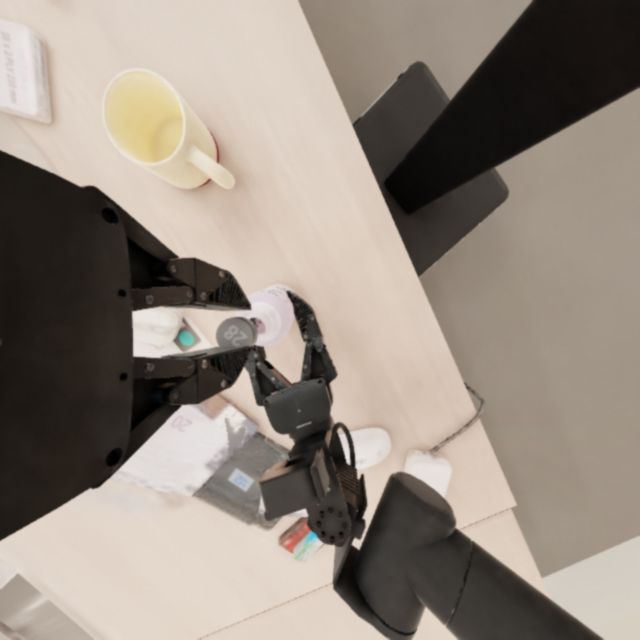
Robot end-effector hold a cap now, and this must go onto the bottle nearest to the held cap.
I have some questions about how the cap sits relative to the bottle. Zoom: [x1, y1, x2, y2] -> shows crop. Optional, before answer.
[190, 280, 290, 380]
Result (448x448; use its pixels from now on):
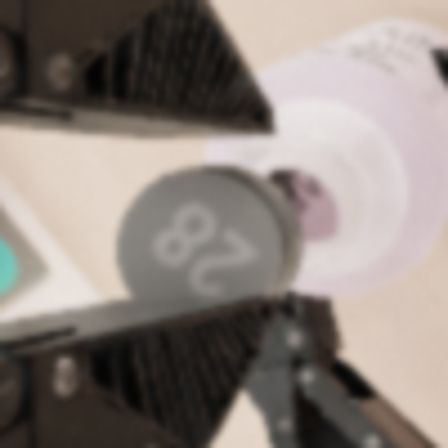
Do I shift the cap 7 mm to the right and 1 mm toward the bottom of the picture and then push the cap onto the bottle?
No. Tilt the cap's tail end 5 degrees to the left and 14 degrees toward the bottom of the picture, pivoting on its leading end. Then make that move, and guide it straight on.
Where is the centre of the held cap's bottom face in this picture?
(223, 244)
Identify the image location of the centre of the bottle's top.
(289, 218)
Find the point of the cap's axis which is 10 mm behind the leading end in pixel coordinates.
(210, 247)
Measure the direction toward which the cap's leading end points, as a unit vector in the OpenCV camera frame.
[-0.10, 0.02, 0.99]
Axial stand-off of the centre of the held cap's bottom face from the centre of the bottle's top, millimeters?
Unclear at this size: probably 15 to 39 mm. A closer look would settle it.
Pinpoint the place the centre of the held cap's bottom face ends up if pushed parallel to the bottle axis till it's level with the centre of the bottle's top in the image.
(258, 213)
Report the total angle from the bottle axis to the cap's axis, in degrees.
14
